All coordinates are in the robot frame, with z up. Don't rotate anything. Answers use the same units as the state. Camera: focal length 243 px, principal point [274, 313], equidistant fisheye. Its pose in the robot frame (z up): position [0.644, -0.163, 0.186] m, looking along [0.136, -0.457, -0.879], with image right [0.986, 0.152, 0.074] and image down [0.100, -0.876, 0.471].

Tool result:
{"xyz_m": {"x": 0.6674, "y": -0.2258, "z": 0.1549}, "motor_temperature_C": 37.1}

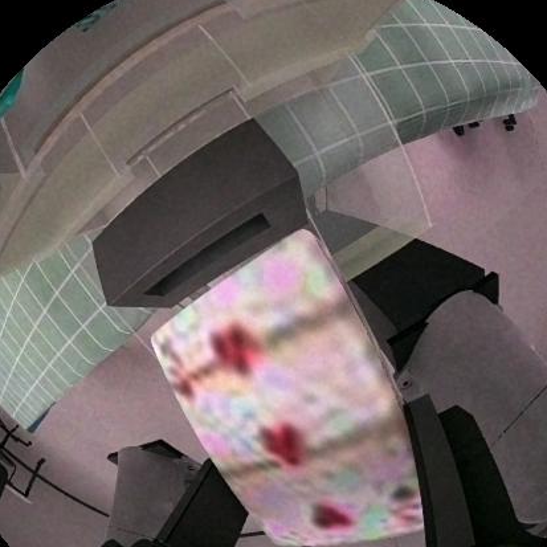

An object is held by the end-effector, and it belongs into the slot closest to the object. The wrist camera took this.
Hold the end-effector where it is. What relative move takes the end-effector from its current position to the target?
{"x": 0.0000, "y": 0.0000, "z": 0.0000}
